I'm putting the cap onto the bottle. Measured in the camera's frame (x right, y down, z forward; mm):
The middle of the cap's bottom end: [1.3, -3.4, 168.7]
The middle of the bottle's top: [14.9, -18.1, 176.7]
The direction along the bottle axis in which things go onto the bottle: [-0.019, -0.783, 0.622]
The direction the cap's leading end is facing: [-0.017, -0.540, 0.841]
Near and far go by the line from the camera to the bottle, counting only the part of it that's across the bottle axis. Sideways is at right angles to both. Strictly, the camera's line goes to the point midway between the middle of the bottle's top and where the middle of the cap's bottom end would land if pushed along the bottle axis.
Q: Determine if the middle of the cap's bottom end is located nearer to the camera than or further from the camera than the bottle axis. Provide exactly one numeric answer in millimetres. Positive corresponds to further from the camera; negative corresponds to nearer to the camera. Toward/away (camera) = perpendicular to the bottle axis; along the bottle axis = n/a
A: 2
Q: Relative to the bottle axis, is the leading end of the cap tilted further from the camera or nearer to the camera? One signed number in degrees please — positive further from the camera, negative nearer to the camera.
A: 19
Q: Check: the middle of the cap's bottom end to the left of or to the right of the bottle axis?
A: left
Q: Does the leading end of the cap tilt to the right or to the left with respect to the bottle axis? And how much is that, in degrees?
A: left, 1°
